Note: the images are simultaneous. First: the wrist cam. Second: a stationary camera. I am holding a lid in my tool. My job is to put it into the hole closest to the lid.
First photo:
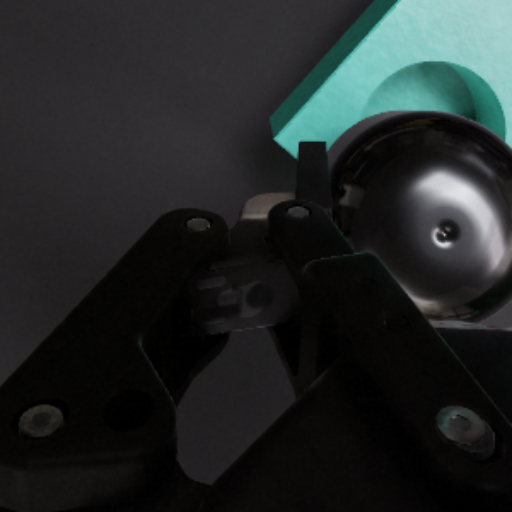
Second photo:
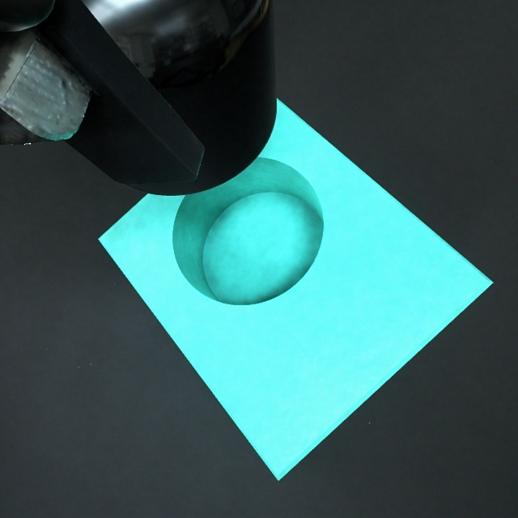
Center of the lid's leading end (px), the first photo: [403, 200]
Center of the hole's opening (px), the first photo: [431, 136]
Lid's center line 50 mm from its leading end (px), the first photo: [442, 231]
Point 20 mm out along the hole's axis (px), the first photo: [449, 149]
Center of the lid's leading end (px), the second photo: [179, 109]
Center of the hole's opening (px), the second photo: [244, 227]
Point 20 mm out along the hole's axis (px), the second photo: [227, 205]
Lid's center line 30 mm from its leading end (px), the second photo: [146, 12]
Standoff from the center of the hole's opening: 39 mm
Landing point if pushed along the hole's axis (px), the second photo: [224, 174]
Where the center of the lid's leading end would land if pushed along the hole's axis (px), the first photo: [376, 165]

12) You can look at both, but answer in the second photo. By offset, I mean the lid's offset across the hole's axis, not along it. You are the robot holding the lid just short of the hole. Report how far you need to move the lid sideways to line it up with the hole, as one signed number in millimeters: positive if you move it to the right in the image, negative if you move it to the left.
+8 mm

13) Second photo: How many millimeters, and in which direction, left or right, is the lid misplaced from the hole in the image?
8 mm, left

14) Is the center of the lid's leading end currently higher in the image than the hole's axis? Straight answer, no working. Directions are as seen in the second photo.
Yes

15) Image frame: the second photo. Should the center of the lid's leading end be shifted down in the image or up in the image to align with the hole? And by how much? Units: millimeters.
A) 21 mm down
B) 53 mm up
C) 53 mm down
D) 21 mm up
A

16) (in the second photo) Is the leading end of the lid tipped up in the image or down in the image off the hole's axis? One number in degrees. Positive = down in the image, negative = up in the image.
3.1

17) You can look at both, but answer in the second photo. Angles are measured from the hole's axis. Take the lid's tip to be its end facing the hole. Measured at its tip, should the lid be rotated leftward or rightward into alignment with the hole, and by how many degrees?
Rightward, 10.7°

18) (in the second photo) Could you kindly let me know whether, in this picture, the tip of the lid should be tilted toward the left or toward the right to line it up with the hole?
The tip should be tilted toward the right.

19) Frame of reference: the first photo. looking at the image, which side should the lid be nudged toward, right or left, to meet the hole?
right
